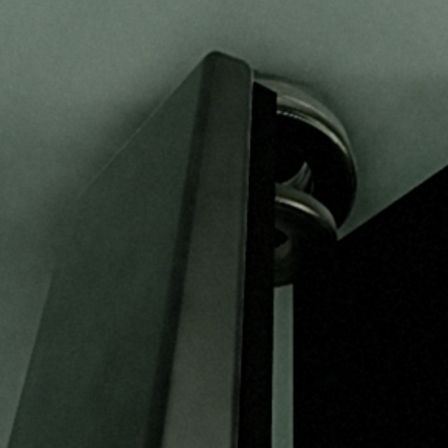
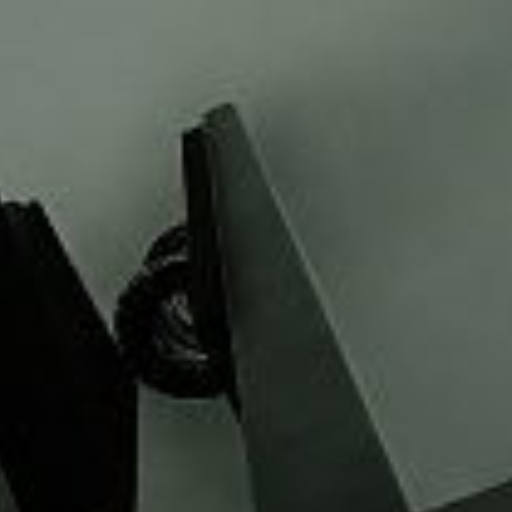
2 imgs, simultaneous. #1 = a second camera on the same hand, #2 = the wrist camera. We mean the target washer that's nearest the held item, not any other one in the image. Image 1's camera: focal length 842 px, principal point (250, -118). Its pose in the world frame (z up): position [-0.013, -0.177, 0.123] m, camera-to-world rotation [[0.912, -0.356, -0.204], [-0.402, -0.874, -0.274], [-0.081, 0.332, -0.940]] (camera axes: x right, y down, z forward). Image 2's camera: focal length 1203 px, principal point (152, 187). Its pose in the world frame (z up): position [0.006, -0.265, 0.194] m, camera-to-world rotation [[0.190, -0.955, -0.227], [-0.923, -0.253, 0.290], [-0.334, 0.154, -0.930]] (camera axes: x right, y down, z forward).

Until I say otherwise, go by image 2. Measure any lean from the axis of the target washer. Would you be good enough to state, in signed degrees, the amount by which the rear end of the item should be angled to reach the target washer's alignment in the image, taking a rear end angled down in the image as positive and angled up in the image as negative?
-10°

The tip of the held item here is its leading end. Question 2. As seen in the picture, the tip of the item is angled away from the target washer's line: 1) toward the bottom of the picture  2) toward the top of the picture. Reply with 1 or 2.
2

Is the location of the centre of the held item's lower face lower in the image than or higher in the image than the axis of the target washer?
lower

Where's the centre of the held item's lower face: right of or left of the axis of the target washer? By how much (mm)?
left, 0.4 mm

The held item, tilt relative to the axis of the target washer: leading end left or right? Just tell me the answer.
left

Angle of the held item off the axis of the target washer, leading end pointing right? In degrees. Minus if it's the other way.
-19
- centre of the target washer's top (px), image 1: (264, 185)
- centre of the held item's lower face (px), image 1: (238, 228)
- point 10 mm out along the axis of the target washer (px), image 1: (257, 255)
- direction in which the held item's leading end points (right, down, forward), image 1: [0.03, -0.65, 0.76]
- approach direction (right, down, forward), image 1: [0.08, -0.33, 0.94]
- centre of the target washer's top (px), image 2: (209, 294)
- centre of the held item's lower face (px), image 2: (192, 323)
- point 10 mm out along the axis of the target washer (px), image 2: (185, 314)
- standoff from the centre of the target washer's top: 5.4 mm
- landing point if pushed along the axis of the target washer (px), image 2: (205, 312)
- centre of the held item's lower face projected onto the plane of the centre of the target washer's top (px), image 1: (243, 191)
